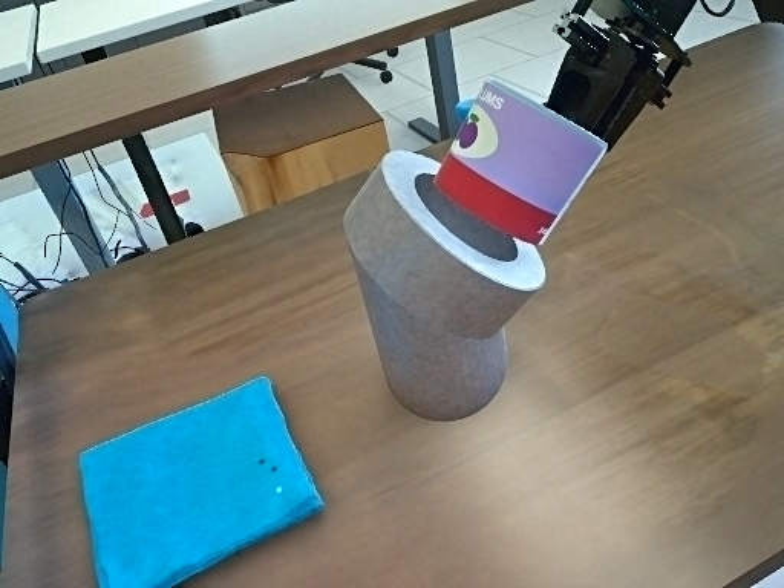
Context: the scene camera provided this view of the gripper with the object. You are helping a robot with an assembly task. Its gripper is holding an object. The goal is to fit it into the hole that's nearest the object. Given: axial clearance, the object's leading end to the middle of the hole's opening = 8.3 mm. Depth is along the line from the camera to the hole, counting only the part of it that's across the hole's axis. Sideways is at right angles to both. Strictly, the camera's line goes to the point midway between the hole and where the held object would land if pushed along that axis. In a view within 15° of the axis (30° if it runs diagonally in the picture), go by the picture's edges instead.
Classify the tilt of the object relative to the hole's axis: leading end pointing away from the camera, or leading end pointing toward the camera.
toward

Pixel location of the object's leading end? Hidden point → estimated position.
(487, 212)

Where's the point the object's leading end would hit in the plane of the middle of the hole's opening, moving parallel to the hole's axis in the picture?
(477, 224)

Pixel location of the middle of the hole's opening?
(467, 216)

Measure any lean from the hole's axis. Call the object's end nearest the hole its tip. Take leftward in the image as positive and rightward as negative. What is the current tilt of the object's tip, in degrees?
-9°

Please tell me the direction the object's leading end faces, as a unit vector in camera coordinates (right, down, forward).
[-0.47, 0.82, 0.32]

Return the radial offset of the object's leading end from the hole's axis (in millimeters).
7
